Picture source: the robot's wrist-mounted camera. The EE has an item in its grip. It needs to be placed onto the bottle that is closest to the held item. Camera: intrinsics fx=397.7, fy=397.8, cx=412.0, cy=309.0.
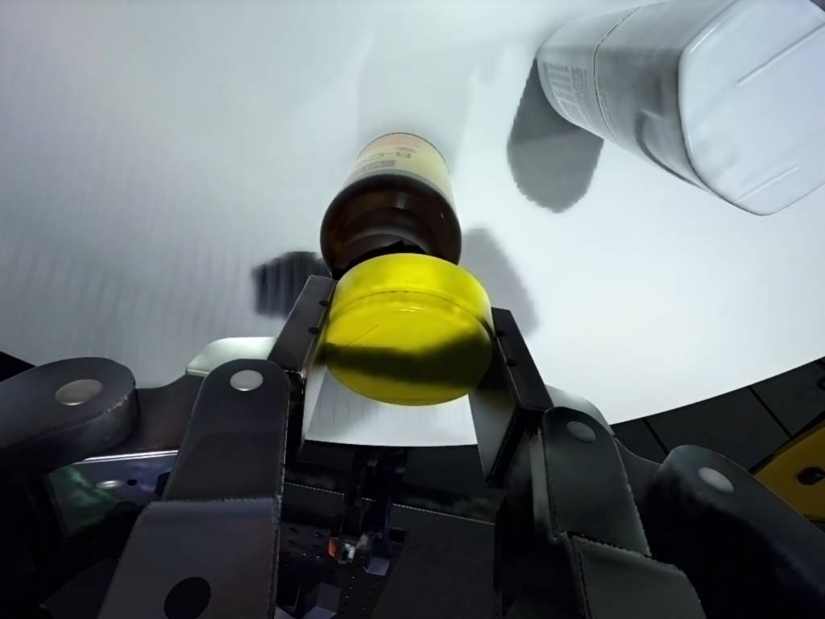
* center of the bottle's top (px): (384, 283)
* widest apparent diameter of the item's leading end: 160 px
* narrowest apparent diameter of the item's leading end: 108 px
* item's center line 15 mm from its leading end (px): (405, 364)
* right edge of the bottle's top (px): (438, 289)
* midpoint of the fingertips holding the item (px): (406, 326)
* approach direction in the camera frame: [0.02, -0.55, 0.84]
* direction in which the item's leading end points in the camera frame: [0.07, -0.73, 0.68]
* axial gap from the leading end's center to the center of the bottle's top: 19.4 mm
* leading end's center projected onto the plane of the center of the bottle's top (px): (412, 278)
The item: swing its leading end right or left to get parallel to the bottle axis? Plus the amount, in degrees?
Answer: left, 1 degree
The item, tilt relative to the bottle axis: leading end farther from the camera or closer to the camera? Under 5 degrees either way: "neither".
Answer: closer
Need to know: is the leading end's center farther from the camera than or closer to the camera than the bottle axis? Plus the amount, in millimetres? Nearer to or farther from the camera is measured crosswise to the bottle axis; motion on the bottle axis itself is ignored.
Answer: closer, 2.9 mm
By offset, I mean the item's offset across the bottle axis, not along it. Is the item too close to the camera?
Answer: Yes.
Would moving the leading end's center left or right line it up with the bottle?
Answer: left
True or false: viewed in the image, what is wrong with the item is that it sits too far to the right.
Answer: True
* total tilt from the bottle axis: 14 degrees
